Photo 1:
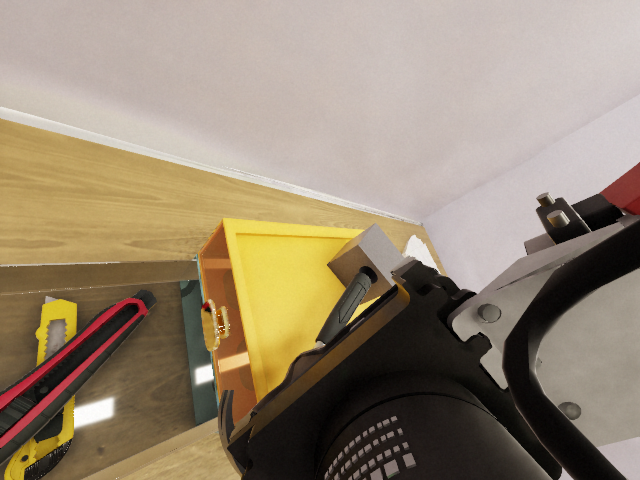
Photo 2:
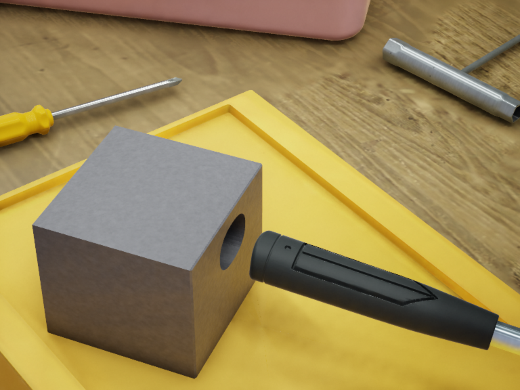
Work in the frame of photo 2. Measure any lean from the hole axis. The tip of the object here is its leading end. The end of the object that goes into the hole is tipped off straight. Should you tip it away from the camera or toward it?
away
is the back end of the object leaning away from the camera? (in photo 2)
yes
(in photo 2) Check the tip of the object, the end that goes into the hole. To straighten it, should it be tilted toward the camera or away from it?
Away from it
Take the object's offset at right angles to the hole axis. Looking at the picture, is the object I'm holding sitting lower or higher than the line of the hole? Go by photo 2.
lower
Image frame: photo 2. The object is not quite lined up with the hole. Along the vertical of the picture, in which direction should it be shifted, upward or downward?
Upward
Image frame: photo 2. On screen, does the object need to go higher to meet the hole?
Yes
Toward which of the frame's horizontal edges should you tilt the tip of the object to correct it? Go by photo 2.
Toward the bottom edge
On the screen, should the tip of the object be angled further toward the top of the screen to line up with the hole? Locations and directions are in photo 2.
No
